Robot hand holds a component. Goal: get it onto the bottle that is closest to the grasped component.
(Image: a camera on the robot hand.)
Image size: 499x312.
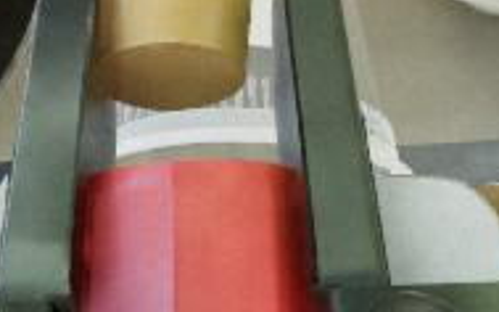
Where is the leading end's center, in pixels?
(194, 180)

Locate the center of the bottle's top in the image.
(169, 80)

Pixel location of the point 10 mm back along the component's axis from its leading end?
(195, 284)

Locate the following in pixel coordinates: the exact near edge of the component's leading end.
(196, 157)

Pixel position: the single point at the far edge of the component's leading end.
(192, 197)

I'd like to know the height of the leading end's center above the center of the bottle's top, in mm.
11.6 mm

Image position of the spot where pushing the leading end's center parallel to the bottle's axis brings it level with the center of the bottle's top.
(194, 81)

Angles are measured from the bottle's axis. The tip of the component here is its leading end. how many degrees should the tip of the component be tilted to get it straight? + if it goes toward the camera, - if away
-9°

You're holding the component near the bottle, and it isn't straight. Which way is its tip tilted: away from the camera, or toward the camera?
toward
